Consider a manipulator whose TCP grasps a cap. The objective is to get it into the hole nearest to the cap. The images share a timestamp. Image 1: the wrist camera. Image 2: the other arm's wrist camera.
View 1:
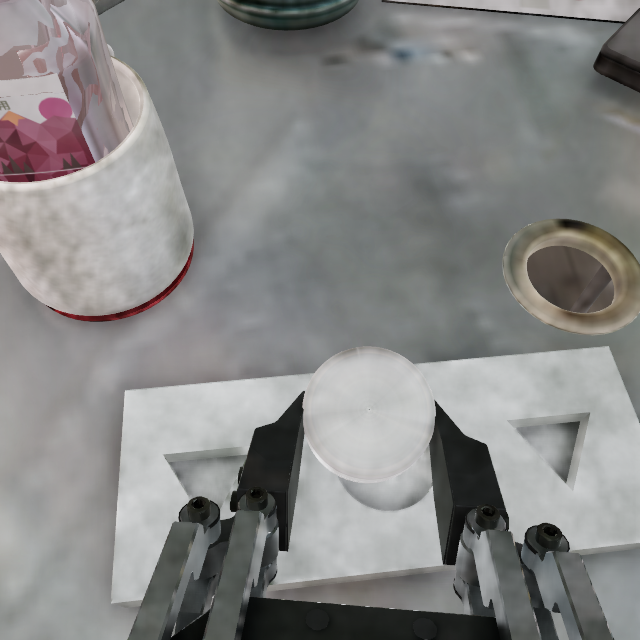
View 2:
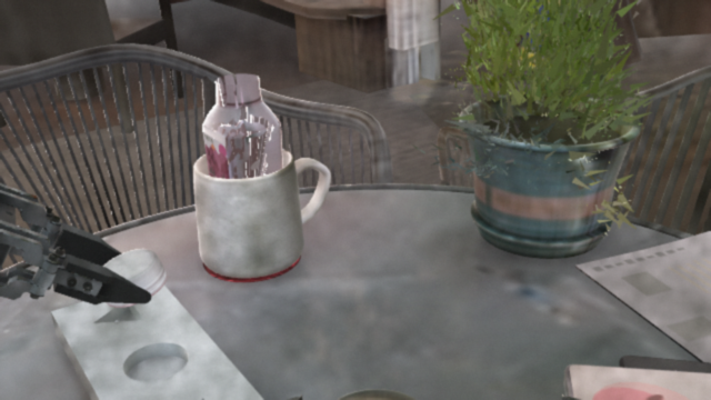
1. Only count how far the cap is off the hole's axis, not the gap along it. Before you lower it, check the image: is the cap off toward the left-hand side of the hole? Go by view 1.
Yes
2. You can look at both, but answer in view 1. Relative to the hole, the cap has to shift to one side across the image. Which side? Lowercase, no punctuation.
right
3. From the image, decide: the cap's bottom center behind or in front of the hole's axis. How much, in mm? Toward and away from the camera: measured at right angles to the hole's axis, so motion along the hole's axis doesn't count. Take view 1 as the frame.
In front, 6.4 mm
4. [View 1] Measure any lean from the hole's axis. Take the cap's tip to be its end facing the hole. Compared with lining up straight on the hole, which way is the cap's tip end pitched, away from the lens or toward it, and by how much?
Away from the lens, 13°
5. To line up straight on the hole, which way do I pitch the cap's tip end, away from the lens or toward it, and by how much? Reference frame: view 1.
Toward the lens, 13°
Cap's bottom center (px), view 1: (366, 417)
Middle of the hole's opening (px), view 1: (385, 457)
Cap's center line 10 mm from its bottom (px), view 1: (367, 413)
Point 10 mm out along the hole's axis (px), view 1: (388, 450)
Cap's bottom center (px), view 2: (136, 287)
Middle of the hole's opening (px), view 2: (156, 361)
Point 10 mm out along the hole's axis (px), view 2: (154, 349)
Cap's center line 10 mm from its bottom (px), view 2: (130, 275)
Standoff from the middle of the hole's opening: 52.5 mm
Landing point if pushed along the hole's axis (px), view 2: (148, 352)
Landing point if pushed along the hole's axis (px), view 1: (355, 463)
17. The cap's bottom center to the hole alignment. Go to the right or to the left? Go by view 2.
Right
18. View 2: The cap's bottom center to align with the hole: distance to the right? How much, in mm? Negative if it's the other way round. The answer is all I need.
4.3
